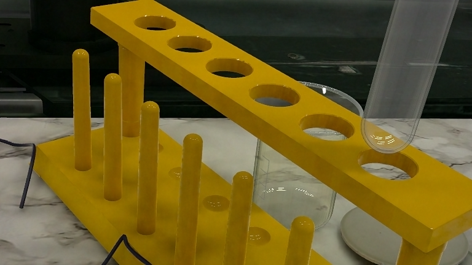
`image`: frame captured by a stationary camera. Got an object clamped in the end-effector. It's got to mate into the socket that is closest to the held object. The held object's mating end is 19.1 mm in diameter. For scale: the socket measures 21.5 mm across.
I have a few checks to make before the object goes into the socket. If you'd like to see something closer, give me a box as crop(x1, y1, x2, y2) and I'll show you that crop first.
crop(180, 0, 430, 250)
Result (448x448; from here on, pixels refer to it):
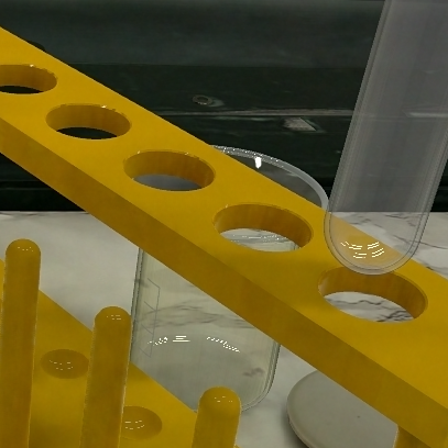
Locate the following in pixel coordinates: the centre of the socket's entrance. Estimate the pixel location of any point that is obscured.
[372, 292]
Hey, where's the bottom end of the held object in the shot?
[360, 268]
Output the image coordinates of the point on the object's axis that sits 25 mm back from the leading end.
[393, 159]
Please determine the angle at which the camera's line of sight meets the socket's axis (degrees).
60
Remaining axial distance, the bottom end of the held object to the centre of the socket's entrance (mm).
4.7 mm
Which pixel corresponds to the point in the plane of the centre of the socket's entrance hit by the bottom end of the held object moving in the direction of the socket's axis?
[355, 287]
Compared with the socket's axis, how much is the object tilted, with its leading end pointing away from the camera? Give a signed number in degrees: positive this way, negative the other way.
-2
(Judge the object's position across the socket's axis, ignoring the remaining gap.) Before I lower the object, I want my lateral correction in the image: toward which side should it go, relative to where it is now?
The right.
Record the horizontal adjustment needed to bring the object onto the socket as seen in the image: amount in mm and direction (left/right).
3.4 mm right
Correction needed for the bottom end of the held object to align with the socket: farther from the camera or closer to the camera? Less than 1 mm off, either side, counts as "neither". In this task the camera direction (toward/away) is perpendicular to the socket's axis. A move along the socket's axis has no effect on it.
neither
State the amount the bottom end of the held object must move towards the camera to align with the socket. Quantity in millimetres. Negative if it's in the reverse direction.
0.4
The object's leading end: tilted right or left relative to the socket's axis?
Left
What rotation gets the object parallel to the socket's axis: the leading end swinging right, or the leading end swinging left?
Right
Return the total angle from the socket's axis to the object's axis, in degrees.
4
